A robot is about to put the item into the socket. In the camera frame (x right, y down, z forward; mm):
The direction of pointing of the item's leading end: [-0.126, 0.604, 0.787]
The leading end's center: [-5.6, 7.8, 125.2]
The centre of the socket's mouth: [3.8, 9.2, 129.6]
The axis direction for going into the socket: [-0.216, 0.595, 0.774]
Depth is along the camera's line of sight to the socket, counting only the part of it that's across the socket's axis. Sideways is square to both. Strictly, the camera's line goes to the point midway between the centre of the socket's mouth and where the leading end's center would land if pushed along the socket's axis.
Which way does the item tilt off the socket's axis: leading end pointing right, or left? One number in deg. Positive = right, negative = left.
5
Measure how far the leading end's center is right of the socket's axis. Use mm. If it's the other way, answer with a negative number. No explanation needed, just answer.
-9.3
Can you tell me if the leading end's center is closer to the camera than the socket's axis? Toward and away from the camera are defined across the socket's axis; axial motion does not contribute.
Yes
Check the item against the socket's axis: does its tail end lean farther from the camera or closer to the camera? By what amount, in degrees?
2° closer
